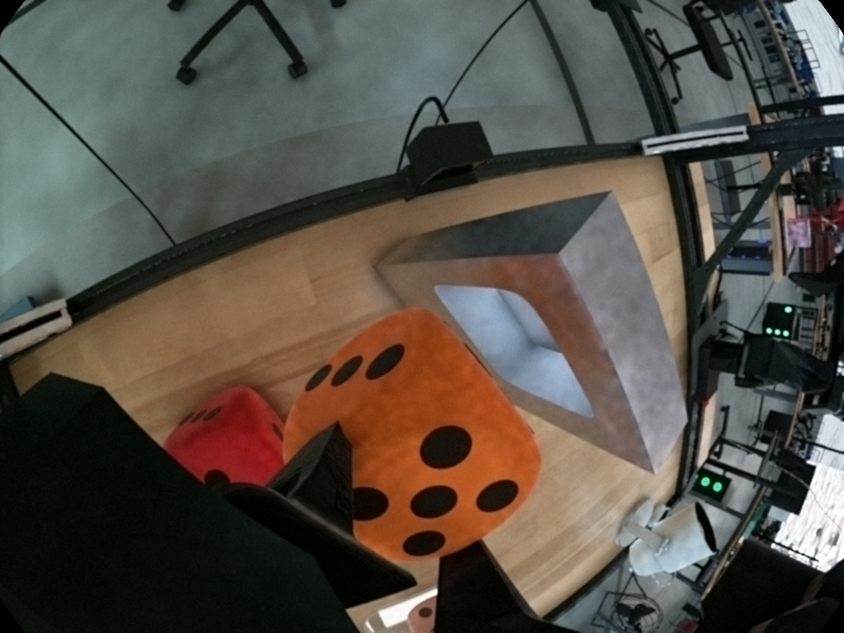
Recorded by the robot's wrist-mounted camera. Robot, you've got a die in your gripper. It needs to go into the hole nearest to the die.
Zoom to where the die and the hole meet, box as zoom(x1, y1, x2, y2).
zoom(300, 90, 800, 590)
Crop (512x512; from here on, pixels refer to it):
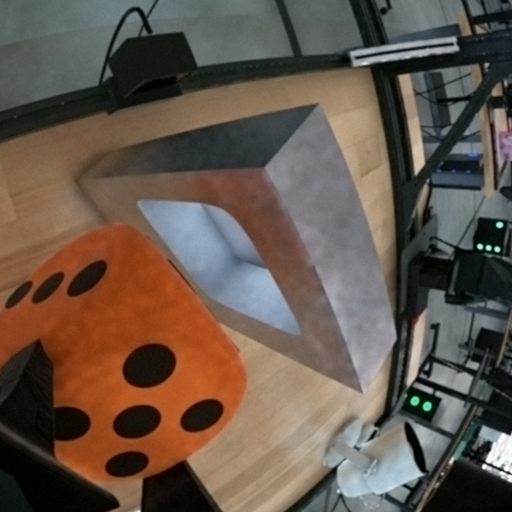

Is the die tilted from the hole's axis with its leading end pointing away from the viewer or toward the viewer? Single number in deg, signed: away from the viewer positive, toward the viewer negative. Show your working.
If it were straight, the die would be seen about 77° from end-on
It's seen about 88° from end-on
Its back end leans 88 - 77 = 11° away from the viewer, so its leading end points toward the viewer
Answer: -11

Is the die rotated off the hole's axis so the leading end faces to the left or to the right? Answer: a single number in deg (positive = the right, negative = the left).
9

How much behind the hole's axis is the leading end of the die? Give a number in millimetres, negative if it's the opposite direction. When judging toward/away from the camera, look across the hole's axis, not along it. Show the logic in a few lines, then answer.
Leading end at (192, 293), hole at (215, 265)
Gap along the axis ≈ 24.1 mm
Pushed straight in, it lands at (229, 251)
Its miss has a component of 19.5 px toward the viewer
Scale that way ≈ 0.75 px/mm
Offset = 19.5 / 0.75 = 26.0 mm
Answer: -26.0

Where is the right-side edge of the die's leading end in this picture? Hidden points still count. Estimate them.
(244, 357)

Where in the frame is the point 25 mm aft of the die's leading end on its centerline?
(144, 330)

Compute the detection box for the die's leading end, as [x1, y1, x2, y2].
[140, 226, 246, 359]

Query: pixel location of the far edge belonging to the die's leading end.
(192, 296)

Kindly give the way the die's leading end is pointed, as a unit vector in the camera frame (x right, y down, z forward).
[0.78, -0.62, -0.01]

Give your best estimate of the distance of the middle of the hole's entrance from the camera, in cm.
18.0 cm
